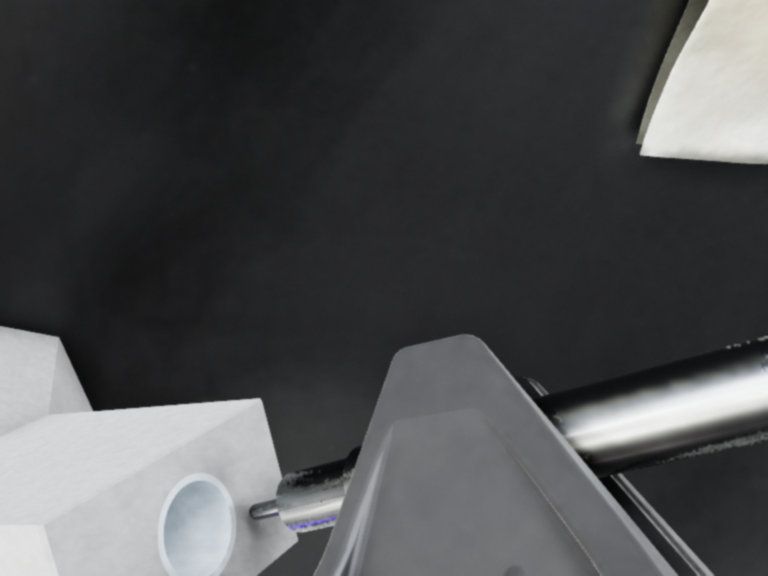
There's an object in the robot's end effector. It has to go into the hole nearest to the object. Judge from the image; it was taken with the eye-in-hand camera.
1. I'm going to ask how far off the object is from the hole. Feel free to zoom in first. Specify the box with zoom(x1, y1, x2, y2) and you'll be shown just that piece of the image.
zoom(90, 246, 420, 576)
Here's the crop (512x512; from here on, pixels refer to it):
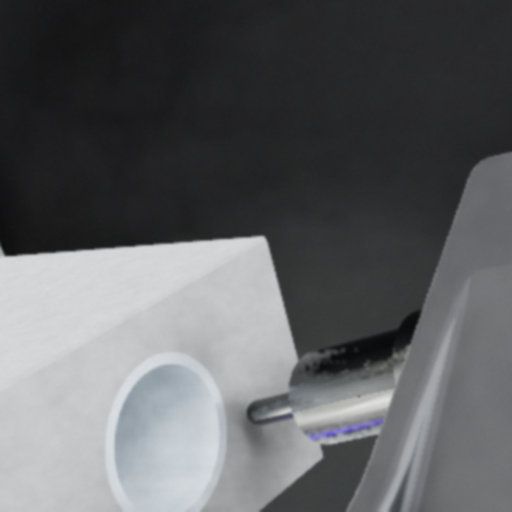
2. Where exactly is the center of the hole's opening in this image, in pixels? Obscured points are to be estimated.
(169, 440)
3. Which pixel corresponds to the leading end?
(250, 414)
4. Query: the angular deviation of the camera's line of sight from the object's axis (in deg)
42.6
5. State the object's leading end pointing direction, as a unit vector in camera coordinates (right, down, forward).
[-0.76, 0.31, 0.58]
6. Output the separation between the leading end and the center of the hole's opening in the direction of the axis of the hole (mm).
0.8
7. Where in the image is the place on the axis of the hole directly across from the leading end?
(176, 440)
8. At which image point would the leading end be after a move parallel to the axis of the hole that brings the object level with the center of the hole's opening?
(243, 414)
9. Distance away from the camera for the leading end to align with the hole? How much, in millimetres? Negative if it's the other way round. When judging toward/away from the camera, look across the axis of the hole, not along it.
-9.4
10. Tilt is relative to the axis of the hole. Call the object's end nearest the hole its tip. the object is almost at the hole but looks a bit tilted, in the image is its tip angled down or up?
its tip is angled down.
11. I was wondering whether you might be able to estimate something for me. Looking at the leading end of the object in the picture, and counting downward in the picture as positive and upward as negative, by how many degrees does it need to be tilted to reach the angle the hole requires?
-9.1°
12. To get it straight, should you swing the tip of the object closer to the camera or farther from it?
closer
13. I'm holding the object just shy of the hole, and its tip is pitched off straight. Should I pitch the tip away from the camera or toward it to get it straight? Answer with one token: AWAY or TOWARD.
TOWARD
